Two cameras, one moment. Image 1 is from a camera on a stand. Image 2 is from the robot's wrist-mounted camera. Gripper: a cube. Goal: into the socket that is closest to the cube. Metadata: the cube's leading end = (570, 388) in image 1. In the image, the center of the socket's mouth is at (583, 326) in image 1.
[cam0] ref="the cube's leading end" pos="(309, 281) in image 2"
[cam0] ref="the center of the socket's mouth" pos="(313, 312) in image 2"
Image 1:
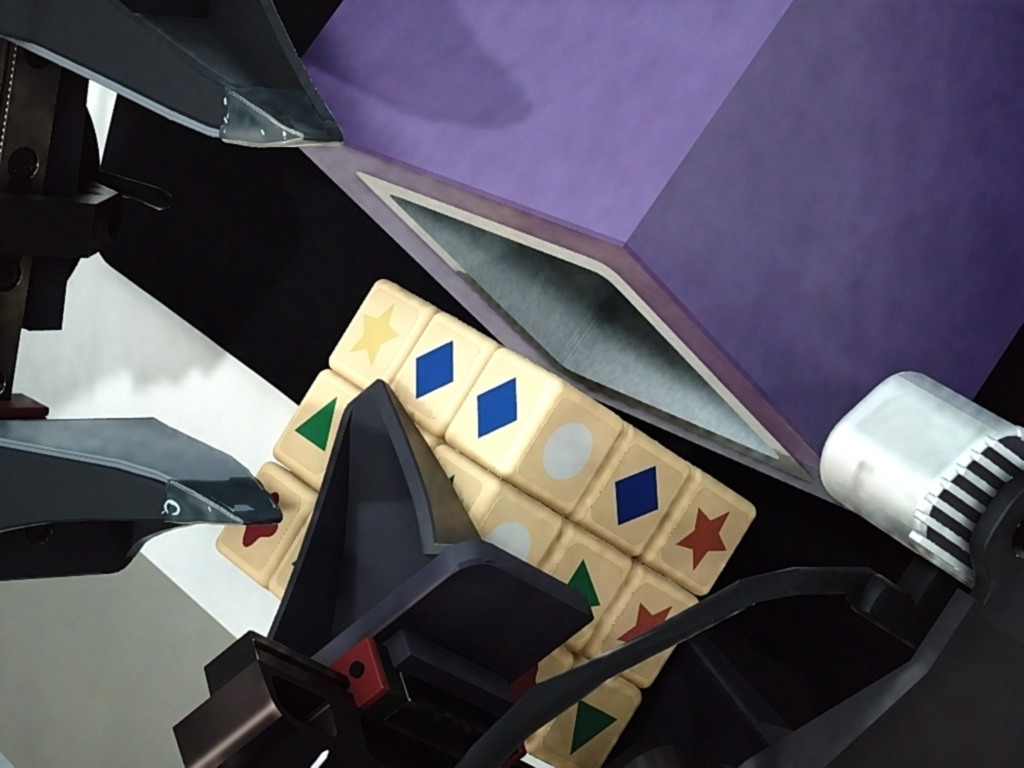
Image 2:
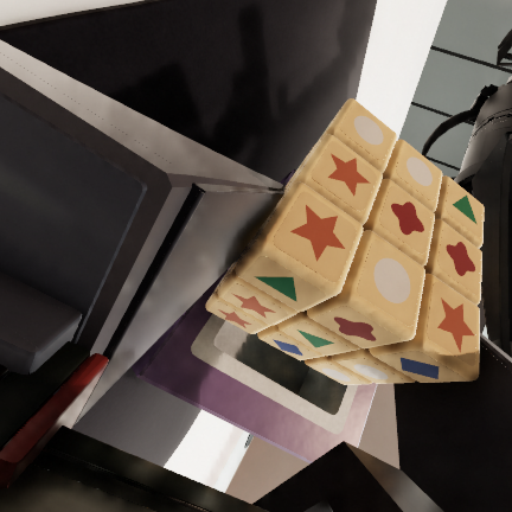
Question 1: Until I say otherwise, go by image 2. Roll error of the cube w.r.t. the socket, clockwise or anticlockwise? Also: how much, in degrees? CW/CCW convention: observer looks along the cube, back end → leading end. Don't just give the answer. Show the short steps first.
Across its leading end, its midline runs from (247, 242) to (364, 315)
Matched to the socket, that would run from (248, 241) to (363, 317)
So it's rolled about 2° anticlockwise
Answer: anticlockwise, 2°
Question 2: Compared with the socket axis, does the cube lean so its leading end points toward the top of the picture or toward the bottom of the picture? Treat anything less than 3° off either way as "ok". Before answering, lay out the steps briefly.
Leading end at (309, 281)
50 mm back along its center line: (387, 230)
If it were straight, that would be at (403, 257)
The difference has a component of 28.4 px toward the top of the picture
At about 3.65 px/mm, that's 28.4 / 3.65 = 7.8 mm
Its back end leans asin(7.8 / 50) = 9° that way, so its leading end points toward the bottom of the picture
Answer: down
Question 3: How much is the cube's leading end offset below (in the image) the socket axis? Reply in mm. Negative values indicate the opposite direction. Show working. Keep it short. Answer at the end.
Leading end at (309, 281), socket at (313, 312)
Gap along the axis ≈ 8.0 mm
Pushed straight in, it lands at (299, 283)
Its miss has a component of 30.8 px toward the top of the picture
Scale that way ≈ 2.42 px/mm
Offset = 30.8 / 2.42 = 12.7 mm
Answer: -12.7
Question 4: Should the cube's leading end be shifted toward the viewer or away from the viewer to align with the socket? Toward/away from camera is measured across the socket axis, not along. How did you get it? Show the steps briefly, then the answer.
Image 2: leading end at (309, 281), socket at (313, 312)
Image 1: leading end at (570, 388), socket at (583, 326)
Let g be the gap along the axis, d the offset away from image 2's camera, and s the offset downward in image 2
s ≈ -12.7 mm
In image 2 it looks -0.9 mm out along the axis: 0.52 g + 0.85 d + 0.08 s = -0.9
In image 1 it looks 10.4 mm out along the axis: 0.98 g - 0.01 d - 0.2 s = 10.4
Solving: g = 8.0 mm, d = -4.7 mm
Answer: away
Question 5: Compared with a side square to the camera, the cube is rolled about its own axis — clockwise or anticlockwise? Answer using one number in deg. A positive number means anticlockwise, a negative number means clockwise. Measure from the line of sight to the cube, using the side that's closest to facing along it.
29
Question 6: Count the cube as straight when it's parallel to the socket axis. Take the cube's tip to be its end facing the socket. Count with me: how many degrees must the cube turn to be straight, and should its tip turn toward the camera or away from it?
4 degrees, toward the camera.
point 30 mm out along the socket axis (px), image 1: (485, 467)
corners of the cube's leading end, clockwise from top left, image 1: (378, 271), (562, 376), (764, 506), (576, 398)
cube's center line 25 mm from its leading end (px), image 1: (496, 508)
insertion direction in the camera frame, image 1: [0.56, -0.81, 0.17]
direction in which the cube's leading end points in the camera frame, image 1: [0.52, -0.85, 0.01]
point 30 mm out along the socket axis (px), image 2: (359, 308)
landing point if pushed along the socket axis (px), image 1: (595, 352)
